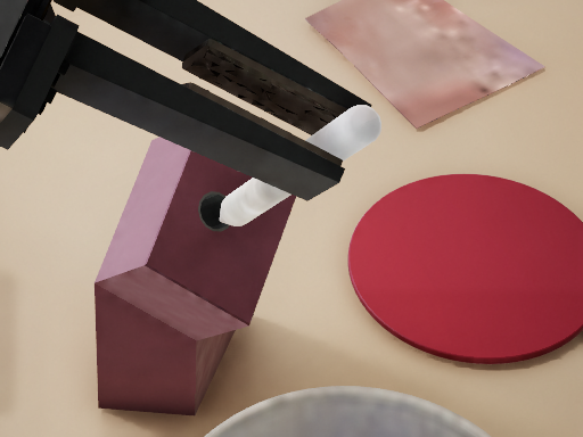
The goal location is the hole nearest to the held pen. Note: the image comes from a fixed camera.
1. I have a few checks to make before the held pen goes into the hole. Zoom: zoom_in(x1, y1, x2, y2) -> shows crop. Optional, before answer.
zoom_in(160, 170, 320, 330)
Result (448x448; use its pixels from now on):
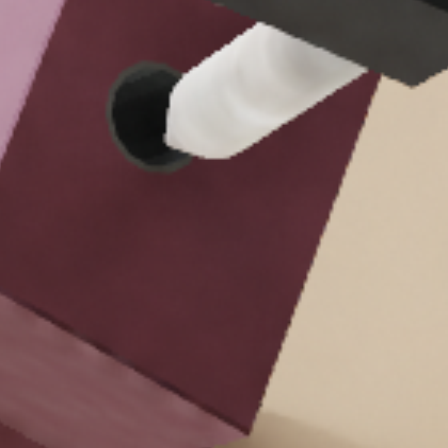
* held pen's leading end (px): (171, 141)
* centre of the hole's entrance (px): (155, 117)
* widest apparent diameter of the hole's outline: 100 px
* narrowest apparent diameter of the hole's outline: 84 px
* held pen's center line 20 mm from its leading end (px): (221, 107)
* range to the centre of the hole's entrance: 63.4 cm
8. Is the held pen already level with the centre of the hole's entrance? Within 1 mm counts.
yes
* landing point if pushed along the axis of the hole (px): (167, 142)
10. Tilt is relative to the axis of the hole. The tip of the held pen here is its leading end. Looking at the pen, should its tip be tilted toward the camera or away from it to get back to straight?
toward
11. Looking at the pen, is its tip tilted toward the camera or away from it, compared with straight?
away
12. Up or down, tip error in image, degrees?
Down 5°
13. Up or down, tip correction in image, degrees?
Up 5°
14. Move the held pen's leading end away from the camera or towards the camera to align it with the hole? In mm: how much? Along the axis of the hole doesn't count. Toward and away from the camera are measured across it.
0 mm
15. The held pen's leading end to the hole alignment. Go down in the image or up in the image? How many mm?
3 mm up
